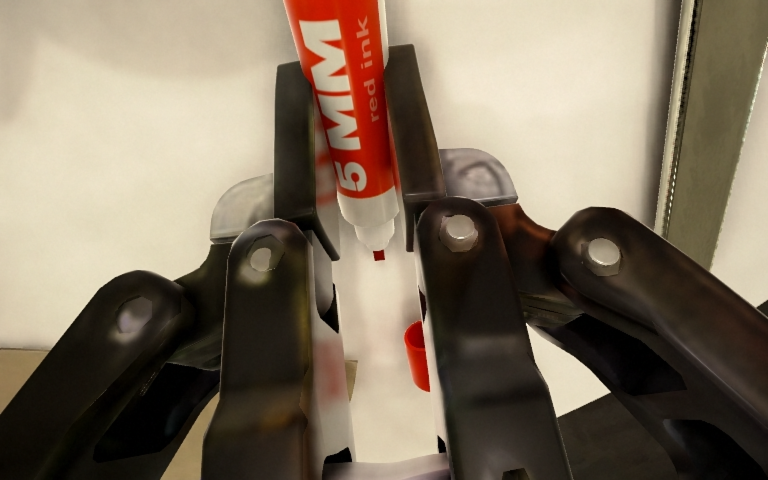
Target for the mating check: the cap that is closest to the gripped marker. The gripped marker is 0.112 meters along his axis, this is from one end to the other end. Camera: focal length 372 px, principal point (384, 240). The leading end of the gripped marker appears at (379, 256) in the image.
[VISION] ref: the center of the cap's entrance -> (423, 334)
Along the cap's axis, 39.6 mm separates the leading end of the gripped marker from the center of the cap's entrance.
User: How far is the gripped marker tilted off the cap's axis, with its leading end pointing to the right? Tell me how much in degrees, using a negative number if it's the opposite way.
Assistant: -6

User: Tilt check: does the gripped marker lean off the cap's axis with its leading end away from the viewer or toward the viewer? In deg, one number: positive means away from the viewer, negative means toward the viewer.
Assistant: +13

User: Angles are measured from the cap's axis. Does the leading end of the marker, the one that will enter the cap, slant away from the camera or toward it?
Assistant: away

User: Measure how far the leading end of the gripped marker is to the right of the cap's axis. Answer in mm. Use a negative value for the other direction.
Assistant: -6.4

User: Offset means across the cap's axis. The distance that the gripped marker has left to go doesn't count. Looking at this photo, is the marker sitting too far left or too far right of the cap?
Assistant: It's sitting too far left.
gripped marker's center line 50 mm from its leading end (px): (353, 107)
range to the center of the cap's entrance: 14.3 cm
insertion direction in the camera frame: [0.24, 0.79, 0.56]
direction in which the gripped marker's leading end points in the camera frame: [0.10, 0.67, 0.73]
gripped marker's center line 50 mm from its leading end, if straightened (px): (326, 95)
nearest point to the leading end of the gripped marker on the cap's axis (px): (399, 252)
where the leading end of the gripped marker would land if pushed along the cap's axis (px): (406, 338)
